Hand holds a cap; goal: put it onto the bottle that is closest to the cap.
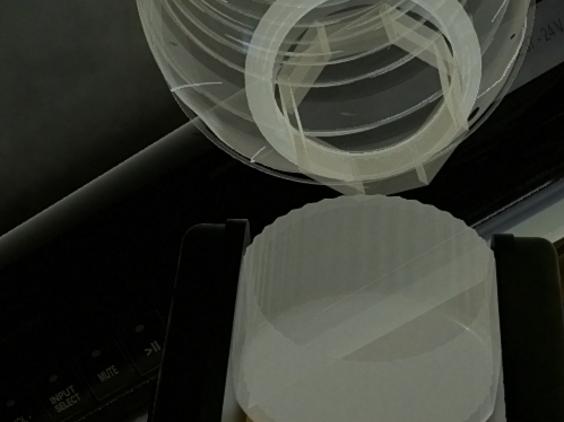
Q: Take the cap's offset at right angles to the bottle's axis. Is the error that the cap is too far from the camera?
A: Yes
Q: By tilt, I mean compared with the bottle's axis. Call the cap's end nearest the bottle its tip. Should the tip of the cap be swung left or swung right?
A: It should be swung left.
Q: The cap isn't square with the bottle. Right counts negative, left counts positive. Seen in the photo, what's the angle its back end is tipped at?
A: 11°
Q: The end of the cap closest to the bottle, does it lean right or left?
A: It leans right.
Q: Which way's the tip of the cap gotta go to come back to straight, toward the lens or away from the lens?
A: Away
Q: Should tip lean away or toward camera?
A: away
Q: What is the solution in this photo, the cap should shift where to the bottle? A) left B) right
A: B
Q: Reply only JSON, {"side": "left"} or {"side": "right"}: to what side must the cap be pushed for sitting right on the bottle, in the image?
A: {"side": "right"}
